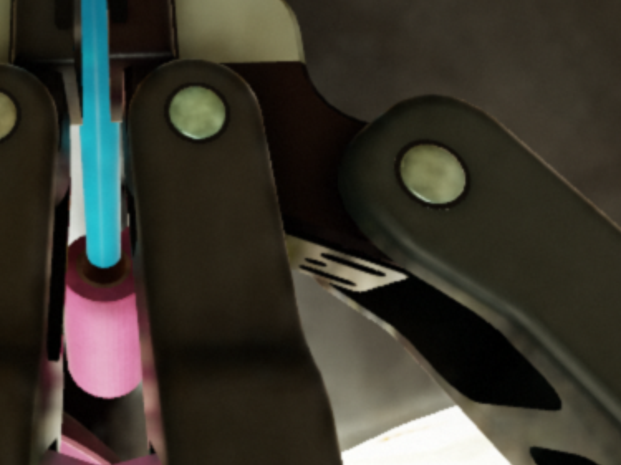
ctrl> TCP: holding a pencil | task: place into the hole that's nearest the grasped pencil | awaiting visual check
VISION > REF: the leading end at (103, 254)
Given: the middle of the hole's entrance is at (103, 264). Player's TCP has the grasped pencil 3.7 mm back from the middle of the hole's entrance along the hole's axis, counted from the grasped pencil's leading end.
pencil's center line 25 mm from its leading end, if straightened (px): (101, 167)
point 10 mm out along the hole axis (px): (102, 233)
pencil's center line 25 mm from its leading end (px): (101, 175)
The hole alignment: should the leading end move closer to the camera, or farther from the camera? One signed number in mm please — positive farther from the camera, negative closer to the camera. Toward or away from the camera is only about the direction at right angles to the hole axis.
0.2
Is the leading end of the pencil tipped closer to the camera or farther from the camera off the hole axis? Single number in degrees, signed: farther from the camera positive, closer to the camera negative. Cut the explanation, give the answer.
5
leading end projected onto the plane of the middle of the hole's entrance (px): (104, 265)
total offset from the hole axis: 0.2 mm
